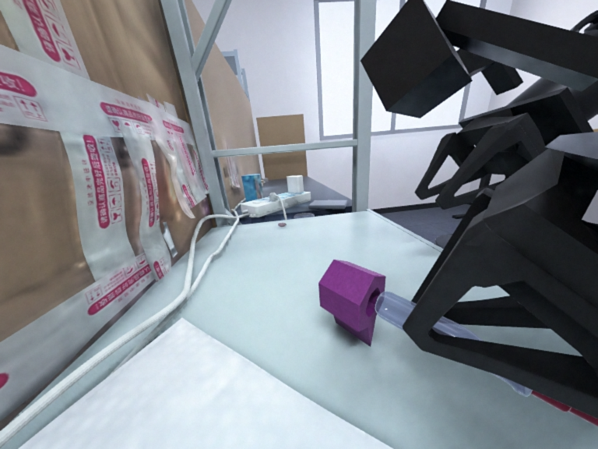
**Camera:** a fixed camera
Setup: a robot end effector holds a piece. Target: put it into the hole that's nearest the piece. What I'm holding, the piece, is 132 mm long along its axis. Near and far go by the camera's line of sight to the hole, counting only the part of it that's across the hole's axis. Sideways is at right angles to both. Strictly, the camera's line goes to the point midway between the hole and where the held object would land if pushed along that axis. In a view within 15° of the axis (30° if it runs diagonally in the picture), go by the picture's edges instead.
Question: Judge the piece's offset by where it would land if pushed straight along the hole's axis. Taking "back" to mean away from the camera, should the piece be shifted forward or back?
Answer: forward
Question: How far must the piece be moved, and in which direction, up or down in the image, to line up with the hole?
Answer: 2.3 mm down
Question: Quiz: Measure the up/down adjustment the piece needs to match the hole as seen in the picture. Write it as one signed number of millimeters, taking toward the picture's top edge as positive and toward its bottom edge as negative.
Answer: -2.3 mm
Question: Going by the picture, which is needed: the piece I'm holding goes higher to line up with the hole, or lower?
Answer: lower
